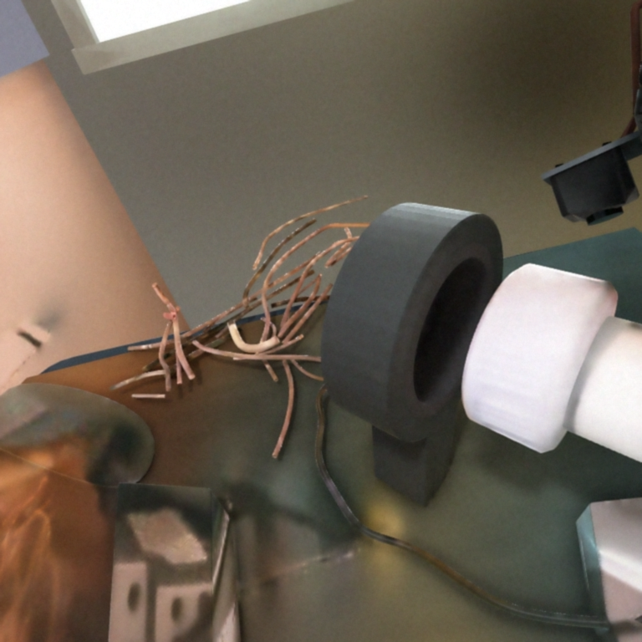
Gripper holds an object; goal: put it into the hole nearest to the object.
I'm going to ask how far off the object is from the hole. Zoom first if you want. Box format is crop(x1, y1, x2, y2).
crop(322, 140, 642, 460)
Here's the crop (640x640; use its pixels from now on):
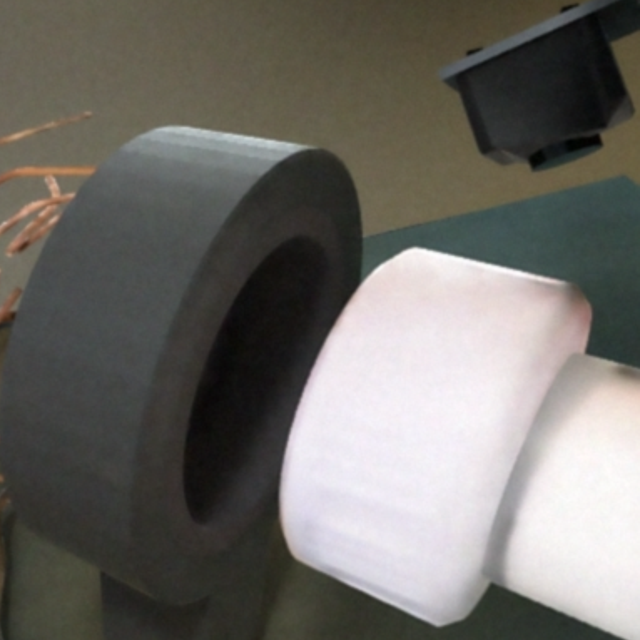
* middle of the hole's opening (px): (264, 387)
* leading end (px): (352, 405)
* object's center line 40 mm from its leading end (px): (552, 474)
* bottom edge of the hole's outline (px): (213, 531)
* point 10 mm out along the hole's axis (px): (304, 400)
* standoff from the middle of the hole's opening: 21.1 mm
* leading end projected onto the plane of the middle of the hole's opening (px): (264, 376)
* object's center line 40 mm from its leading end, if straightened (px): (553, 470)
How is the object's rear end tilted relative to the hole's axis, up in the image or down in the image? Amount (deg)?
down, 1°
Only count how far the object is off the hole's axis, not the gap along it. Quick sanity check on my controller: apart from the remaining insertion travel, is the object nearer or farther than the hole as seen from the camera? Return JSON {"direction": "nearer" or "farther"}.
{"direction": "nearer"}
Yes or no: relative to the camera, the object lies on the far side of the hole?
No
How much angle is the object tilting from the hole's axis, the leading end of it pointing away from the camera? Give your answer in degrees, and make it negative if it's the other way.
1
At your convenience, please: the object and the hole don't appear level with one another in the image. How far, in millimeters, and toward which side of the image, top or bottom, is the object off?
Toward the top, 2.5 mm
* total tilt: 1°
